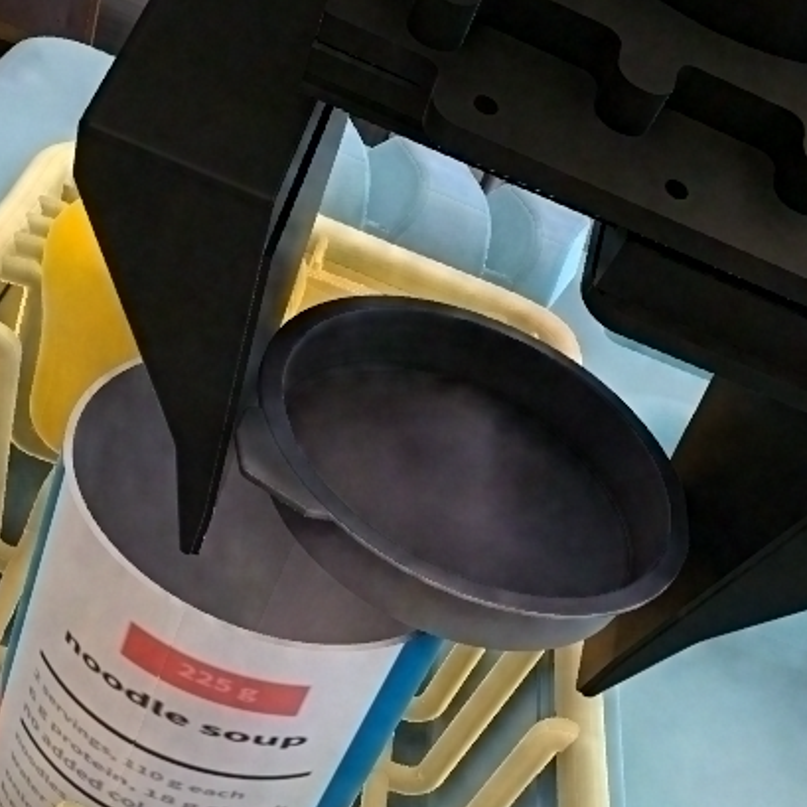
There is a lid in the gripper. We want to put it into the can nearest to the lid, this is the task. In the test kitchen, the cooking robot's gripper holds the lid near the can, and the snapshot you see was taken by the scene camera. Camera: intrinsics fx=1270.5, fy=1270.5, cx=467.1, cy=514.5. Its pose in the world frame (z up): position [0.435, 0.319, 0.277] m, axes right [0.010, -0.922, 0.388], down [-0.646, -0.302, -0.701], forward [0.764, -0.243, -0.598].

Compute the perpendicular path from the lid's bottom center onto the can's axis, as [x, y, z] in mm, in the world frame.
[-3.6, 24.0, 0.0]

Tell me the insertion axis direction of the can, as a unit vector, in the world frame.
[0.00, 0.00, -1.00]

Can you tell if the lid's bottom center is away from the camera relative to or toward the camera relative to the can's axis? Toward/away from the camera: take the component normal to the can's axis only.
away

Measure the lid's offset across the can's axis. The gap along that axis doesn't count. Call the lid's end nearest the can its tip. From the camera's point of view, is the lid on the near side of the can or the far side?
The far side.

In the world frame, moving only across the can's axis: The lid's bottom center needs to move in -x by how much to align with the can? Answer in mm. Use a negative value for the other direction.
3.6

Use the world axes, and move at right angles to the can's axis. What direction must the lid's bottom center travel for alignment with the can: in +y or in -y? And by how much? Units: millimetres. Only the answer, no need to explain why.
+y, 24.0 mm

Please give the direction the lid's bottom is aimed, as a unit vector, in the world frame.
[0.00, 0.00, -1.00]

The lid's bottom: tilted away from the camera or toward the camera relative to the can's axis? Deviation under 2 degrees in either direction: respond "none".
none
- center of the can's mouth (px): (286, 485)
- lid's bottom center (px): (453, 496)
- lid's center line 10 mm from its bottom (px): (480, 447)
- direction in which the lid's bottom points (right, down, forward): [-0.39, 0.70, 0.60]
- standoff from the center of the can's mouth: 4.7 mm
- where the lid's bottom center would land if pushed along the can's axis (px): (441, 519)
